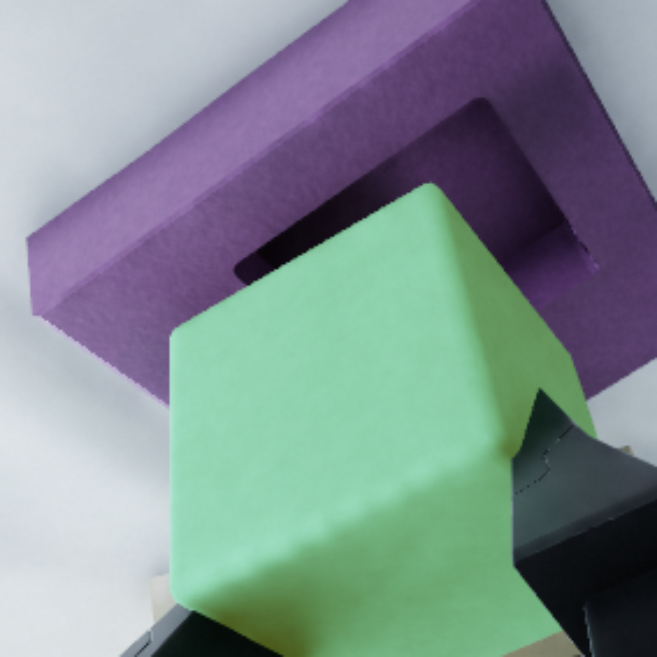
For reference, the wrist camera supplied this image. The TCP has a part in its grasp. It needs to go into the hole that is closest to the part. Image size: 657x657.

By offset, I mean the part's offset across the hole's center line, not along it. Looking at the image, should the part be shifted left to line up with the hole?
No
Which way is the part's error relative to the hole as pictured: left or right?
Left
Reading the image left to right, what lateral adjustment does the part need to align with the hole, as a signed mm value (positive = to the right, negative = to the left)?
+15 mm
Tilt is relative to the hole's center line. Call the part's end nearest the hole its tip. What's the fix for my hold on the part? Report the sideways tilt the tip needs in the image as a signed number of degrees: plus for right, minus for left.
-8°
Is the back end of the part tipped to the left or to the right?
left
